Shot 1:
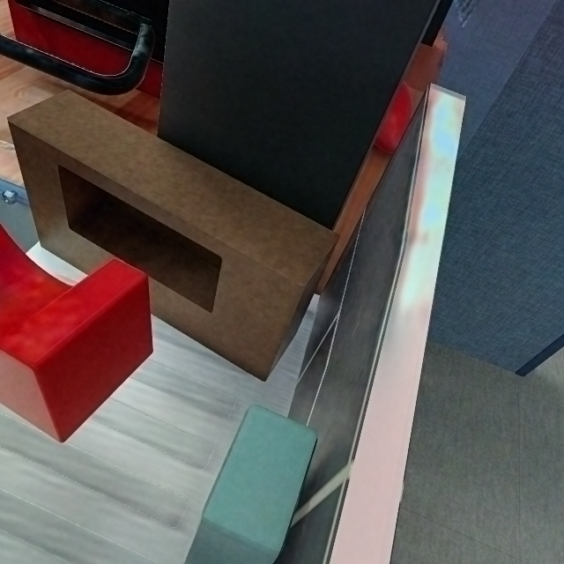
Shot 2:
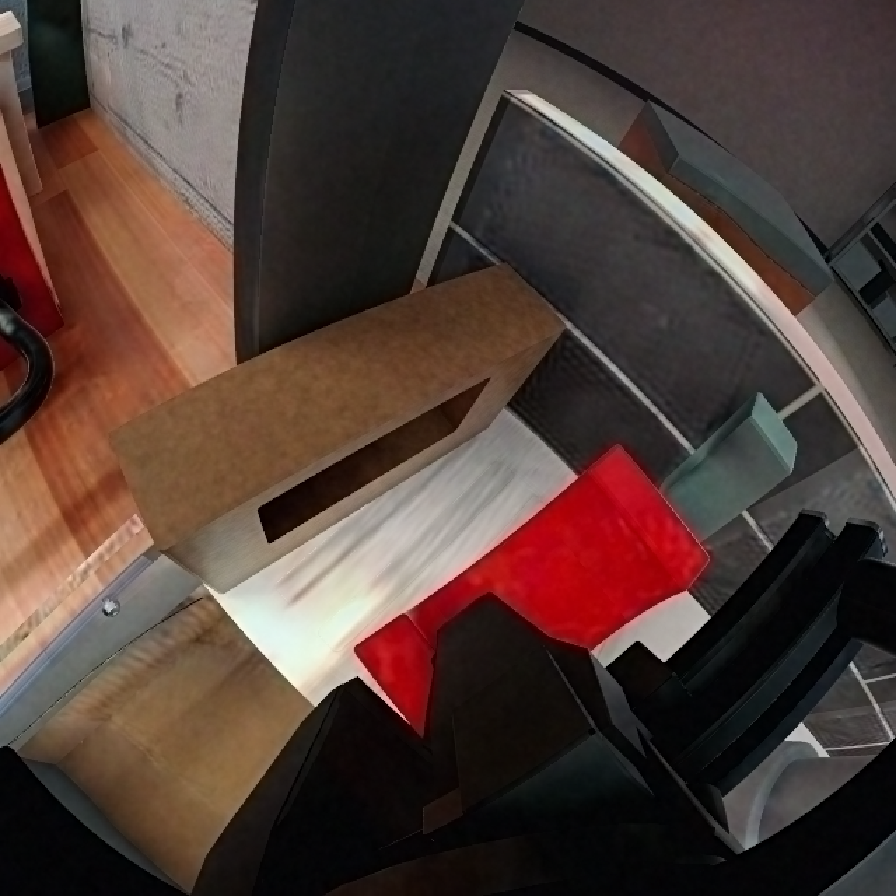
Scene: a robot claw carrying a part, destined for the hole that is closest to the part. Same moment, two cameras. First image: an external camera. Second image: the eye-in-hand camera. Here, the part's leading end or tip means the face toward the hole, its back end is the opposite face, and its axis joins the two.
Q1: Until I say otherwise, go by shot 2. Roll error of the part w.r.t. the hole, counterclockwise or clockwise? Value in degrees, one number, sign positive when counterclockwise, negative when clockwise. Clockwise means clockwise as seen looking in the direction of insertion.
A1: 7

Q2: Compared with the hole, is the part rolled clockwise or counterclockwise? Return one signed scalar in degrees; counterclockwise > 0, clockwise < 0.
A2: 7

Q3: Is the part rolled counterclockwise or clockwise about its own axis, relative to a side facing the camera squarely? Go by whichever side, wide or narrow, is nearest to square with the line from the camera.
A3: Clockwise

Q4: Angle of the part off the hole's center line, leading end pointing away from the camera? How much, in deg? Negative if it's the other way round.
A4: 4

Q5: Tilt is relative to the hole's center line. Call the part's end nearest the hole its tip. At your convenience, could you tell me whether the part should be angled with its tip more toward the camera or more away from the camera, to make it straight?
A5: Toward

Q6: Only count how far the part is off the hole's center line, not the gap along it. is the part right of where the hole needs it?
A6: yes

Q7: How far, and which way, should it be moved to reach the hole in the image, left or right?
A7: 6.8 mm left

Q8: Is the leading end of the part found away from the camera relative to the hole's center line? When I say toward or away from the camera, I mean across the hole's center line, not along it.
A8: No

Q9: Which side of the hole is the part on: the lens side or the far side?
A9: the lens side
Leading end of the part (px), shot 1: [56, 265]
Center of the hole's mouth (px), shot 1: [137, 241]
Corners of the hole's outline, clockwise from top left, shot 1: [56, 163], [222, 257], [212, 313], [69, 228]
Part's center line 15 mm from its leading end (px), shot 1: [5, 299]
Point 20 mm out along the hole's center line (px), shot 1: [93, 279]
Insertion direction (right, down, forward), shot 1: [0.46, -0.62, 0.64]
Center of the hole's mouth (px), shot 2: [377, 461]
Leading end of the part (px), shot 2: [486, 552]
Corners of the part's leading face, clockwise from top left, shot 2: [350, 648], [619, 441], [565, 491], [358, 648]
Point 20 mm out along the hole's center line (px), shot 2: [428, 530]
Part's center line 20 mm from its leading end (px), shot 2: [550, 632]
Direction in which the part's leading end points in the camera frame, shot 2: [-0.61, -0.75, 0.25]
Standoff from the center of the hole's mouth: 31.2 mm
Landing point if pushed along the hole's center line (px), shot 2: [391, 427]
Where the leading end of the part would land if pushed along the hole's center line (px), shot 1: [137, 203]

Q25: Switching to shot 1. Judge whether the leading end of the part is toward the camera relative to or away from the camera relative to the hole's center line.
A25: Toward

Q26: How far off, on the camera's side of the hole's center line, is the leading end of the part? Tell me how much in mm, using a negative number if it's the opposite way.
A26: 14.2
